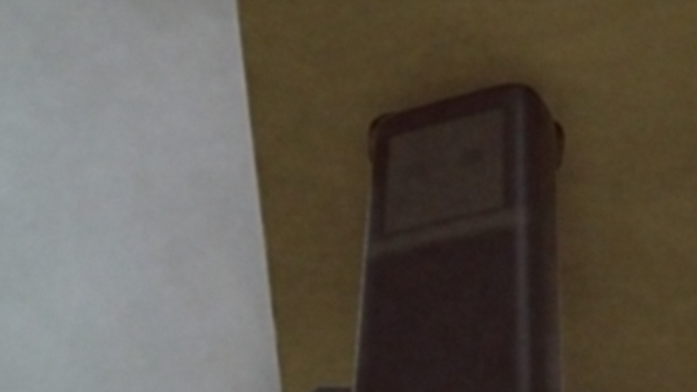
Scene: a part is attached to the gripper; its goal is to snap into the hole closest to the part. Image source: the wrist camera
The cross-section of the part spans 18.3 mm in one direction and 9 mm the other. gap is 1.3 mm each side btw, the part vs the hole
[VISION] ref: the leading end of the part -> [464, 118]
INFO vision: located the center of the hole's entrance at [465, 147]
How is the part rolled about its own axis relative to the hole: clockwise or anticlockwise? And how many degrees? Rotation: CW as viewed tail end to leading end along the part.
Anticlockwise, 24.4 degrees
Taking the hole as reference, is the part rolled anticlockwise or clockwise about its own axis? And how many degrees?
Anticlockwise, 24.4 degrees
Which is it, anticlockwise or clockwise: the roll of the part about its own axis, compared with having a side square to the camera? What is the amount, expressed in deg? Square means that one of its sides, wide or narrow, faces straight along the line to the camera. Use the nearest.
Anticlockwise, 23.4 degrees
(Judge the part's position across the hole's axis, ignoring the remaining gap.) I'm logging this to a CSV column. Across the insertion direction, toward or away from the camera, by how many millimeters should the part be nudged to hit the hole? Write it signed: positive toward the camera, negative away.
-6
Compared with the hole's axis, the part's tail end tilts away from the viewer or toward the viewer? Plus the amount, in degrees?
Away, 0.6 degrees
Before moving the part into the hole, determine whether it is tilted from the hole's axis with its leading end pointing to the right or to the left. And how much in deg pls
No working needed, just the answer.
Right, 0.3 degrees
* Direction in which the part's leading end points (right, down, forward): [0.02, -0.72, 0.70]
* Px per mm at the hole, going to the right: 9.4
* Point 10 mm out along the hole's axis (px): [464, 224]
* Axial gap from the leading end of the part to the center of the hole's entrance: 0.001 m
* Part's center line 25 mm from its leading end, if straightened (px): [460, 331]
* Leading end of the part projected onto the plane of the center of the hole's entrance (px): [464, 108]
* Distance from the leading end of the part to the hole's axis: 0.006 m
